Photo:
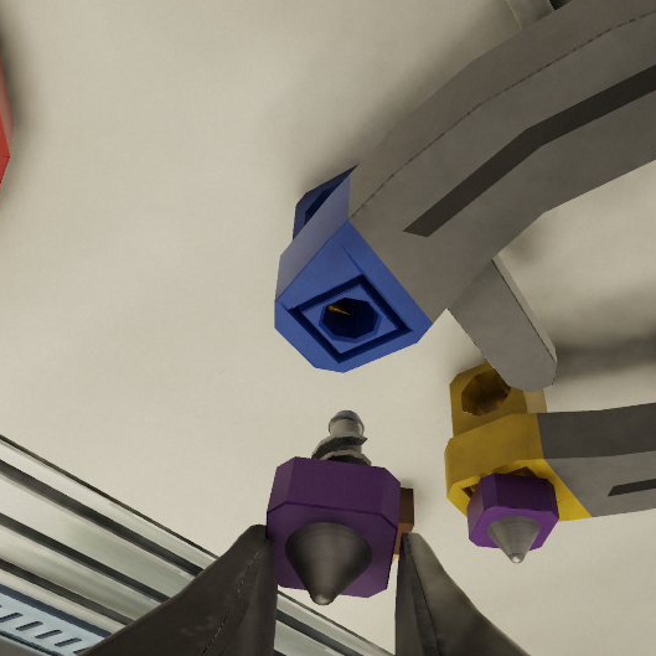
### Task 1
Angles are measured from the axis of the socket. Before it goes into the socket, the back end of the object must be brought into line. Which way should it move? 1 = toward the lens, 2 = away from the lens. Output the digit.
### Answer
2

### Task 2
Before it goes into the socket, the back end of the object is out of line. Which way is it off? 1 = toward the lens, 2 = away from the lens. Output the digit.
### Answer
1

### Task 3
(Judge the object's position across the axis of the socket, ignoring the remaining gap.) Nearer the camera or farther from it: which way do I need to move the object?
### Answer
Farther from it.

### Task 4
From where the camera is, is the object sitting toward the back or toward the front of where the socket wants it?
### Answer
front

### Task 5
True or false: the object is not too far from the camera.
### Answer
True

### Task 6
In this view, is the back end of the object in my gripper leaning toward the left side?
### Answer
Yes

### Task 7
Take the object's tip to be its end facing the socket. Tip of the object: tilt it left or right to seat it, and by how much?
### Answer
Left by 4.0°
